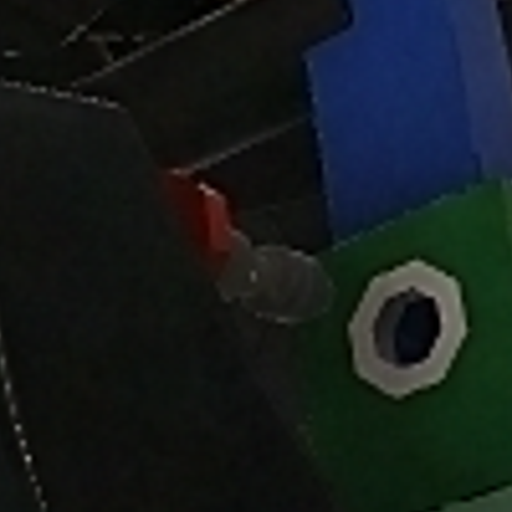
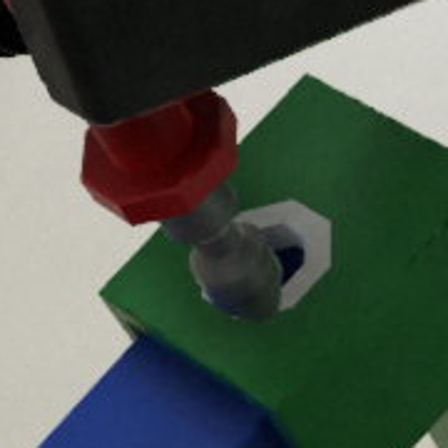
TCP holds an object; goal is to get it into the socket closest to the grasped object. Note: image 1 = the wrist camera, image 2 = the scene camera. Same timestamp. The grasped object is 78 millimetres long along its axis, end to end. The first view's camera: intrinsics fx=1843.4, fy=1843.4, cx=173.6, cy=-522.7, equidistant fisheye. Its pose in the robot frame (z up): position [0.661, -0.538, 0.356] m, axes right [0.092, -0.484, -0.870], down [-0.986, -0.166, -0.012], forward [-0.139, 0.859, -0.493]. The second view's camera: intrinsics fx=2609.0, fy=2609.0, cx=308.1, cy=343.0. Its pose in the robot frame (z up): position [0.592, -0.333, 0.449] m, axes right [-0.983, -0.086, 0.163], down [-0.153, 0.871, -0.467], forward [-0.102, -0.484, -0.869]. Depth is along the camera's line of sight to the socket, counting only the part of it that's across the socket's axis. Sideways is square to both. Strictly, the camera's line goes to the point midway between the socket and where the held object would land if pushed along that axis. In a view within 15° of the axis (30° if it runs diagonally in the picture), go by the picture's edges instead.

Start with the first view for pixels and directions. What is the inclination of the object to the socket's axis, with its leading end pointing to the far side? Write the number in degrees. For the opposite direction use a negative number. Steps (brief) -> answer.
If it were straight, the object would be seen about 38° from end-on
It's seen about 39° from end-on
Its tail end leans 39 - 38 = 1° to the far side, so its leading end points to the near side
So: -1

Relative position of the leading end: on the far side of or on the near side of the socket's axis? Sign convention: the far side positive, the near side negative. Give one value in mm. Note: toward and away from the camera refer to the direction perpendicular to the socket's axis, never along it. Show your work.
The first view: leading end at (321, 296), socket at (407, 328)
The second view: leading end at (262, 308), socket at (266, 259)
Let g be the gap along the axis, d the offset away from the first view's camera, and s the offset downward in the first view
s ≈ -0.4 mm
In the first view it looks 7.7 mm out along the axis: 0.58 g + 0.81 d = 7.7
In the second view it looks -3.0 mm out along the axis: 0.69 g - 0.7 d - 0.18 s = -3.0
Solving: g = 3.0 mm, d = 7.4 mm
So: 7.4
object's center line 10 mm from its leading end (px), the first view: (246, 272)
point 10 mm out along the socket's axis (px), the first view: (336, 307)
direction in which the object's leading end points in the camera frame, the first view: [0.65, 0.50, 0.57]
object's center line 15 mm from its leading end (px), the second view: (186, 191)
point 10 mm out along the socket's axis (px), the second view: (218, 183)
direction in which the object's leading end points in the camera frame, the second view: [0.36, 0.56, 0.75]
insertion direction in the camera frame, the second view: [0.36, 0.56, 0.74]
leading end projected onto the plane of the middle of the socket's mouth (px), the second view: (276, 329)
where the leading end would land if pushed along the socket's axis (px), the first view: (341, 303)

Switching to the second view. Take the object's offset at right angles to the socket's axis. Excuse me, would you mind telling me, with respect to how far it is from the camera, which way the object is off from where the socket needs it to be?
Too near the camera

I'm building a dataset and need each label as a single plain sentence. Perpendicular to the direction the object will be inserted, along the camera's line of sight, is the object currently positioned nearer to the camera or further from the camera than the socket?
It is positioned nearer to the camera.
